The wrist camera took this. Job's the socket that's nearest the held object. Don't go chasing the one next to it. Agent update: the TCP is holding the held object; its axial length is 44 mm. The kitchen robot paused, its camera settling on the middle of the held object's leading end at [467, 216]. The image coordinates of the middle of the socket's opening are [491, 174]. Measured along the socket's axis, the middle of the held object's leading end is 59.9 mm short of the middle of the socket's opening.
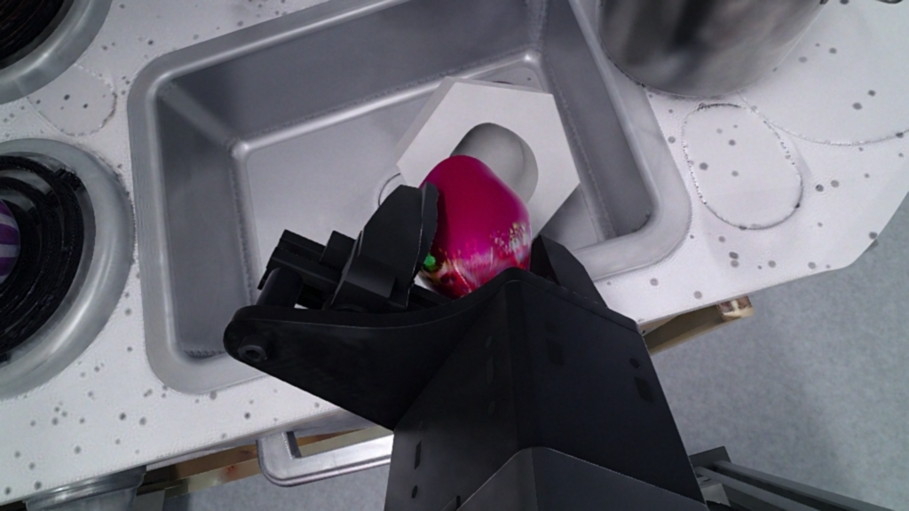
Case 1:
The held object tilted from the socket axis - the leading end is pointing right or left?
Right
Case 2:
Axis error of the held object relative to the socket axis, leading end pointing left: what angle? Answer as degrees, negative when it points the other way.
-8.0
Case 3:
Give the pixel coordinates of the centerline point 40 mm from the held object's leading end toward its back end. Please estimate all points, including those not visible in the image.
[470, 287]
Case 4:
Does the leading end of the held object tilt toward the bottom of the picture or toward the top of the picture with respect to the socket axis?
Up
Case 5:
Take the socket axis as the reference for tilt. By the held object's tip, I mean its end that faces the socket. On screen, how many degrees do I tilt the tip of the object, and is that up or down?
9.7°, down
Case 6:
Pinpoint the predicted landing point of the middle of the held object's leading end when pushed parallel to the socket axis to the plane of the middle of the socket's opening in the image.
[445, 171]
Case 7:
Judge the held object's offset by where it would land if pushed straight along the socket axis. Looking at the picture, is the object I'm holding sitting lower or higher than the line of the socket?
higher
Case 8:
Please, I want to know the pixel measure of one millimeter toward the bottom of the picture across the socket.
2.2
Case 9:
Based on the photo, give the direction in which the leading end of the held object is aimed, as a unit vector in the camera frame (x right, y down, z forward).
[0.00, -0.54, 0.84]
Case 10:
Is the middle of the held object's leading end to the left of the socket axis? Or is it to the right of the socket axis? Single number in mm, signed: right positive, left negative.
-20.7
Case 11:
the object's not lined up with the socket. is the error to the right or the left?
to the left
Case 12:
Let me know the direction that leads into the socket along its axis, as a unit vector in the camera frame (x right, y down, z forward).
[-0.14, -0.39, 0.91]
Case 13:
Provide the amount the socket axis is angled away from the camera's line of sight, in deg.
18.7°
